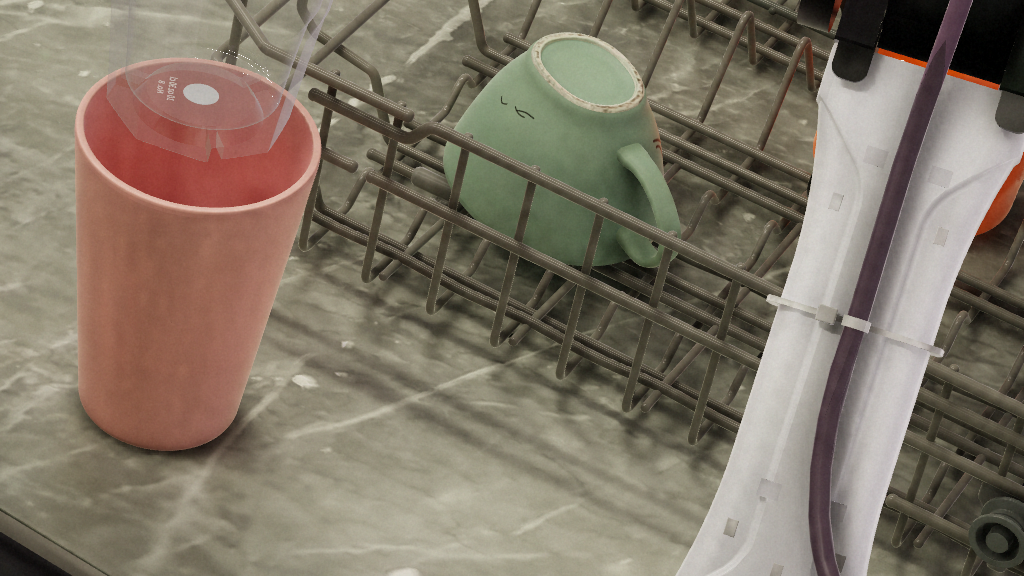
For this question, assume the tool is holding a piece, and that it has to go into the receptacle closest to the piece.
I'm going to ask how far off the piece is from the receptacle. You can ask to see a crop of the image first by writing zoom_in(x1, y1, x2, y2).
zoom_in(0, 0, 470, 470)
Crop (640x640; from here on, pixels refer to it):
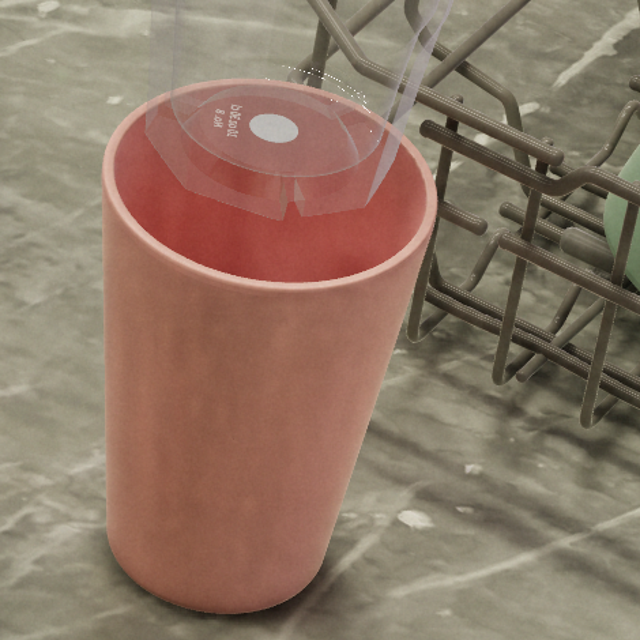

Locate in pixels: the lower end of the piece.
(270, 147)

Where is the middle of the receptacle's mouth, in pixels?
(271, 180)

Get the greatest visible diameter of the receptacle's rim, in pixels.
316 px

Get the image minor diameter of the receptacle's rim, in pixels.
194 px

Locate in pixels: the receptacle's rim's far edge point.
(285, 86)

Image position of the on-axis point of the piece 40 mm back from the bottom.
(295, 21)

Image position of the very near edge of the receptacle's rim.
(256, 279)

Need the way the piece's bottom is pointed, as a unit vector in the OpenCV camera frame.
[-0.21, 0.79, 0.58]

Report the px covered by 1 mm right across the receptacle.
3.8

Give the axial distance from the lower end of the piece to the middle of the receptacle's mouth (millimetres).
3 mm

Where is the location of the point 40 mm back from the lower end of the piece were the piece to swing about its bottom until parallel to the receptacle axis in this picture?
(288, 26)

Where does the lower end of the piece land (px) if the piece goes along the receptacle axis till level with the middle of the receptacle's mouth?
(268, 157)

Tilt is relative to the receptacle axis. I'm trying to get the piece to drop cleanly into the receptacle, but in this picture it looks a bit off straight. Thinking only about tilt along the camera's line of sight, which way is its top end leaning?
Away from the camera

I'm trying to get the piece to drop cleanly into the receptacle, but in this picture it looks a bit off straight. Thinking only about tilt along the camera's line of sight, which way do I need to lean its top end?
Toward the camera

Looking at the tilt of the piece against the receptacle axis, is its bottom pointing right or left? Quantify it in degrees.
Left, 2°

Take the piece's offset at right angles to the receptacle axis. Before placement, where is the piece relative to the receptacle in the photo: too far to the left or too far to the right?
It's too far to the left.

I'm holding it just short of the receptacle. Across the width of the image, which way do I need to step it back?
To the right.

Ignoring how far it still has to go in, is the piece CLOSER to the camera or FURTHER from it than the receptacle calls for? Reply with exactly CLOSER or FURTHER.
FURTHER

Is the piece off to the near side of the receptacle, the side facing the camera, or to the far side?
far
